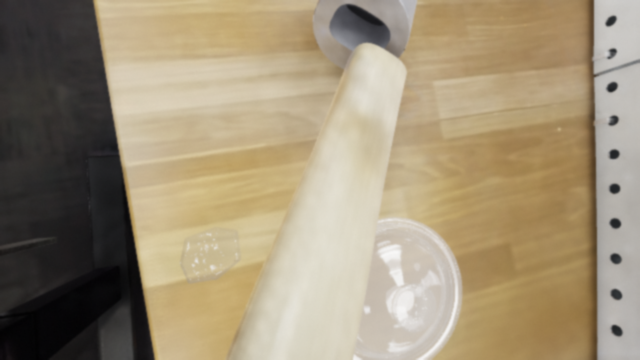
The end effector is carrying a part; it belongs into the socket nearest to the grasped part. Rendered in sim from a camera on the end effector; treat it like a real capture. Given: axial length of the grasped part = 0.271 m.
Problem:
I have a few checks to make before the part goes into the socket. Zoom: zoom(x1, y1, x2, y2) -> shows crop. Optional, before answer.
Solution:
zoom(230, 0, 530, 300)
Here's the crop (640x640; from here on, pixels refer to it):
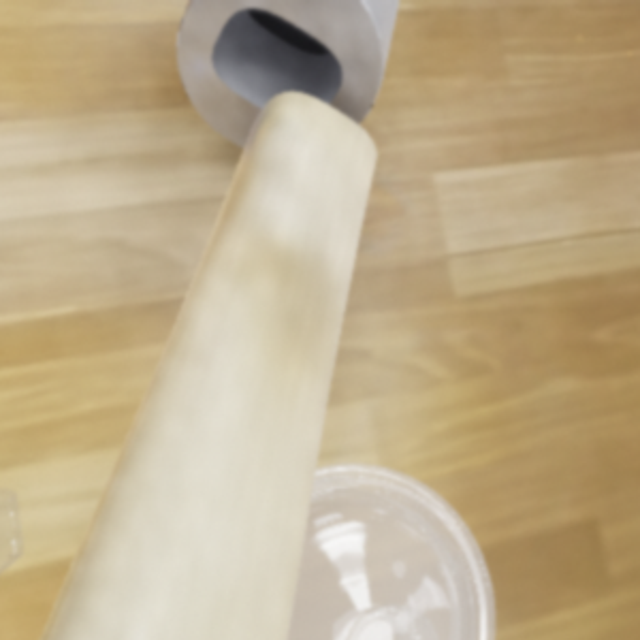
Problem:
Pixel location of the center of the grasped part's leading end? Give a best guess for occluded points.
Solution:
(313, 142)
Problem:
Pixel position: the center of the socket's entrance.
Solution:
(276, 68)
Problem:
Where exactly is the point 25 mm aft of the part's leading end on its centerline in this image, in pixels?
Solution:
(293, 210)
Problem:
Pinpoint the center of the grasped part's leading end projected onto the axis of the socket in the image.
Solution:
(267, 91)
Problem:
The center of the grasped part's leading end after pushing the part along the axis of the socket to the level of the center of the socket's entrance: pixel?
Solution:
(320, 118)
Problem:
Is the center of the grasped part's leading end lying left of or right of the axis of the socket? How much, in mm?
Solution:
13 mm right
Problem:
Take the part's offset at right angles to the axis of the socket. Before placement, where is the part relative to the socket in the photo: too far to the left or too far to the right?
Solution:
It's too far to the right.
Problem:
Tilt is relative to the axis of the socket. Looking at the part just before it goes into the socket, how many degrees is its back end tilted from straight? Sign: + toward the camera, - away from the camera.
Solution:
+4°
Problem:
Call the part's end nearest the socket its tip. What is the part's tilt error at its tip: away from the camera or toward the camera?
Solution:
The tip is off by 4° away from the camera.
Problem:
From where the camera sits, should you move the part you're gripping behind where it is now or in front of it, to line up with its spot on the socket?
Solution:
In front
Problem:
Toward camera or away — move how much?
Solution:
8 mm toward the camera.
